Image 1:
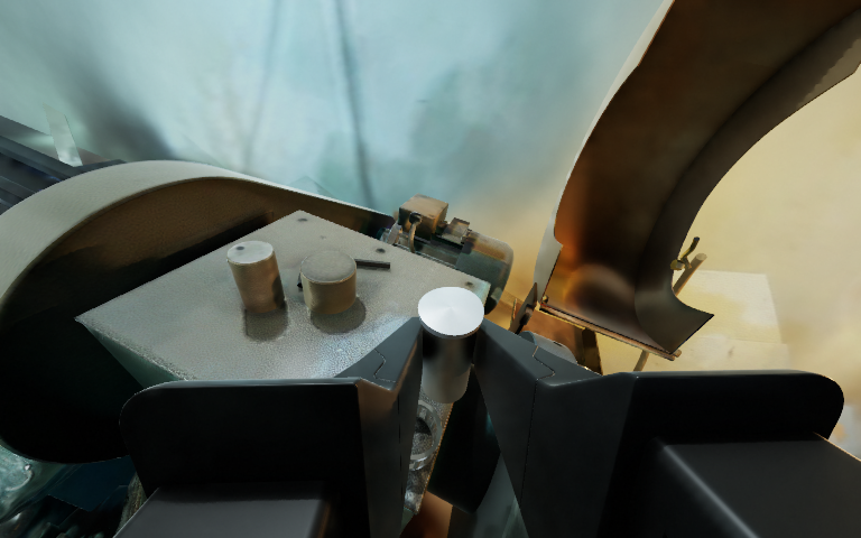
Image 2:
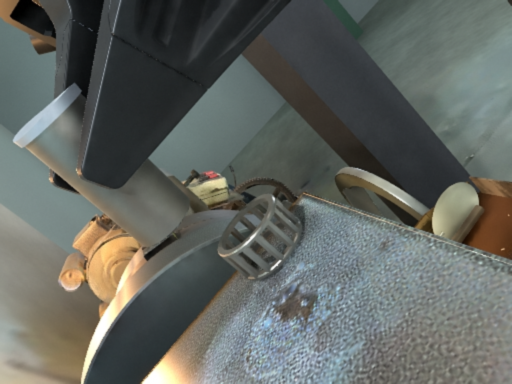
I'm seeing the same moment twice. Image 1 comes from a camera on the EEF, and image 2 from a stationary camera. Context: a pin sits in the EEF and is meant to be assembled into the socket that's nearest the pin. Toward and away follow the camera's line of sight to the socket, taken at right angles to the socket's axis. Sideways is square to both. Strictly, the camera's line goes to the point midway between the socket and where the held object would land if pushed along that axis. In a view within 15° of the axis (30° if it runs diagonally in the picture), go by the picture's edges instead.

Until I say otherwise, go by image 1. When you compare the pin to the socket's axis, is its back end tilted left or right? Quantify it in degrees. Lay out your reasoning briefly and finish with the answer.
Leading end at [444, 381]
30 mm back along its center line: [448, 337]
If it were straight, that would be at [461, 339]
The difference has a component of 13.2 px left
At about 2.79 px/mm, that's 13.2 / 2.79 = 4.7 mm
Its back end leans asin(4.7 / 30) = 9° that way, so its leading end points right
=> left, 9°
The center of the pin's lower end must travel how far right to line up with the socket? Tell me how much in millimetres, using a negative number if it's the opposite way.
-4.7
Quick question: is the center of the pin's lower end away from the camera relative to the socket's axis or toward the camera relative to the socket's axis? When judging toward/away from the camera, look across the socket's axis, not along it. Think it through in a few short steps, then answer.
Image 1: leading end at [444, 381], socket at [414, 427]
Image 2: leading end at [166, 221], socket at [244, 223]
Let g be the gap along the axis, d the offset away from image 1's camera, and s the offset to the right in image 1
s ≈ 4.7 mm
In image 1 it looks 20.5 mm out along the axis: 0.37 g + 0.93 d - 0.04 s = 20.5
In image 2 it looks 18.1 mm out along the axis: 0.94 g - 0.01 d + 0.34 s = 18.1
Solving: g = 17.7 mm, d = 15.2 mm
=> away
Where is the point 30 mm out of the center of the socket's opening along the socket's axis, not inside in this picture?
[426, 393]
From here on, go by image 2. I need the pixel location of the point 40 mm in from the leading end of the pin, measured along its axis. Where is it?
[61, 126]
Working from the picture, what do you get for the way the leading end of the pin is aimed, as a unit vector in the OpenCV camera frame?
[0.61, 0.66, 0.45]
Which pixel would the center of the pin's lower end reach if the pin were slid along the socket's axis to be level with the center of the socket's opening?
[209, 257]
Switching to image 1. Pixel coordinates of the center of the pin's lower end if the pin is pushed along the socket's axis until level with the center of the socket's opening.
[436, 400]
